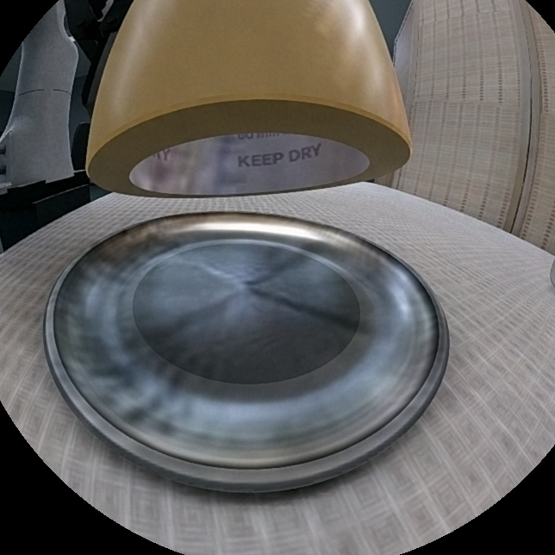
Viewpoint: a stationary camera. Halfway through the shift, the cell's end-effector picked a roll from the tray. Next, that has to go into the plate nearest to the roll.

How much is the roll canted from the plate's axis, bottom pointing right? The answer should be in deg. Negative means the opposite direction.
+8

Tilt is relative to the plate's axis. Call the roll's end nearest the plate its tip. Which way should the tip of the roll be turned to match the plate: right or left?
Left

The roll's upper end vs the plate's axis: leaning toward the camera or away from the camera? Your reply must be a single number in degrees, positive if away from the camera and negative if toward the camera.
+18

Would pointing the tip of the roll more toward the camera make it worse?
Yes

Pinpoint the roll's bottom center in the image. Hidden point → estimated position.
(249, 177)

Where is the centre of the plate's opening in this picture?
(248, 259)

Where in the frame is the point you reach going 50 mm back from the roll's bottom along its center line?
(248, 56)

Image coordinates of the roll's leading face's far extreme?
(253, 195)

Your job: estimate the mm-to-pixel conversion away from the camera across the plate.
1.2

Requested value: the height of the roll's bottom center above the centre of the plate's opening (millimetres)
28 mm

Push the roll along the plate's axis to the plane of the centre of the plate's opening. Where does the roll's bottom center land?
(244, 258)

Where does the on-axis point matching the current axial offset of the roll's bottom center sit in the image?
(253, 178)

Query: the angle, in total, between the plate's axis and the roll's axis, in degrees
19 degrees
